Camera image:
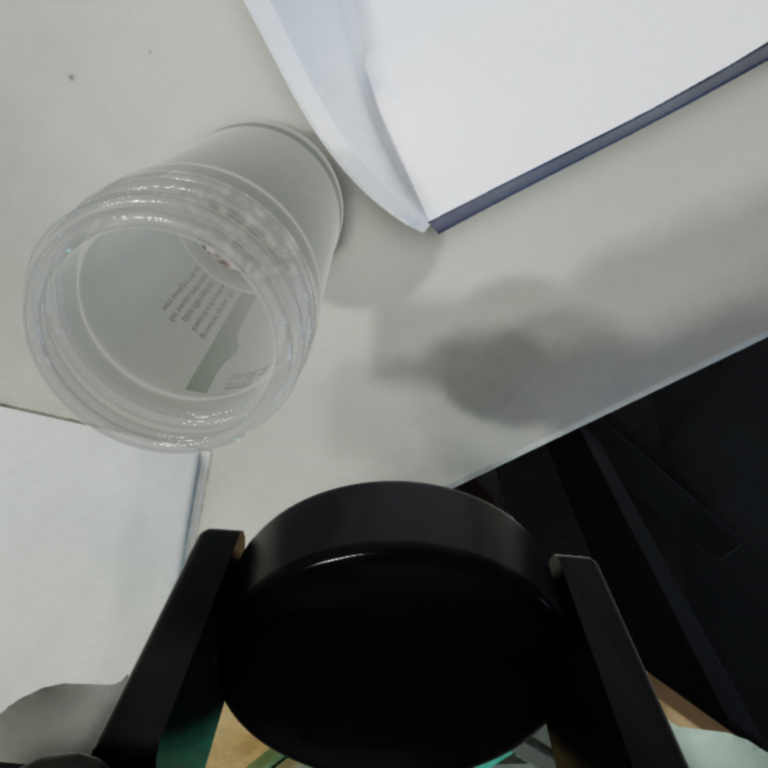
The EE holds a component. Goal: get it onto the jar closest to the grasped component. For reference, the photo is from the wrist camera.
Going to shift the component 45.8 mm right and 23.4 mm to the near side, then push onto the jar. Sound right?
No. That move goes the wrong way. Move the component 45.8 mm left and 23.4 mm to the near side. Then guide it straight on.
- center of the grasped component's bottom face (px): (392, 607)
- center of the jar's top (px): (157, 345)
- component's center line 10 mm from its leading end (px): (393, 663)
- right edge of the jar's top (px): (290, 379)
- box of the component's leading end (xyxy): [232, 479, 552, 706]
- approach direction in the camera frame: [0.00, -0.47, 0.88]
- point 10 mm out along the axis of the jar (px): (135, 374)
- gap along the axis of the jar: 20.8 mm
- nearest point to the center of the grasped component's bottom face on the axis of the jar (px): (106, 412)
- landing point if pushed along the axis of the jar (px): (391, 519)
